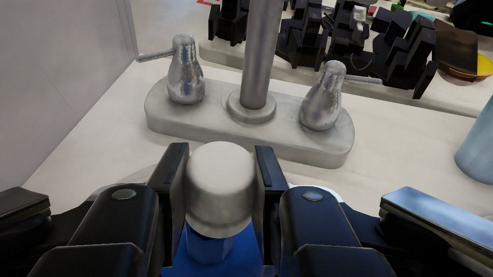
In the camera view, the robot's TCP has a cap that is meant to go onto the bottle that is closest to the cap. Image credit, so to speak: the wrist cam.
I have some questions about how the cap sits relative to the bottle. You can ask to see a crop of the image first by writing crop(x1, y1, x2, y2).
crop(140, 107, 310, 277)
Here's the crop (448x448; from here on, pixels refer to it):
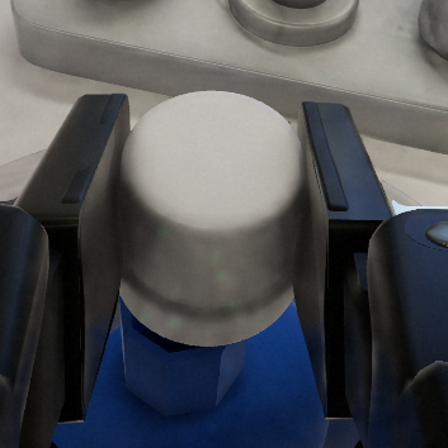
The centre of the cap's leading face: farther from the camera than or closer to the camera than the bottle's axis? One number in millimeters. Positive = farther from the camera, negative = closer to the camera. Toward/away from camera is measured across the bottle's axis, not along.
-2.0
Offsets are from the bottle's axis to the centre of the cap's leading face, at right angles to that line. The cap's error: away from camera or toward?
Toward the camera.
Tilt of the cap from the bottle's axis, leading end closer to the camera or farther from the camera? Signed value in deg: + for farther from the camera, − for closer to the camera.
1
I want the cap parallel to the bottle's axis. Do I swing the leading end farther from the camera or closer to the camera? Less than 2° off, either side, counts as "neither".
neither
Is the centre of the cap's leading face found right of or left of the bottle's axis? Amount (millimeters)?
3.2 mm right
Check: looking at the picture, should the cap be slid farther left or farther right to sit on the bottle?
Farther left
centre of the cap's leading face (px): (208, 259)
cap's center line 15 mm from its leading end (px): (212, 194)
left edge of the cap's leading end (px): (113, 257)
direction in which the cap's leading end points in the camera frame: [-0.10, 0.69, 0.72]
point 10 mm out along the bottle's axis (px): (185, 262)
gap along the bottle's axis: 14.2 mm
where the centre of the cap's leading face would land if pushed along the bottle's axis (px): (205, 311)
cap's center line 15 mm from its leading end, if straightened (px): (212, 192)
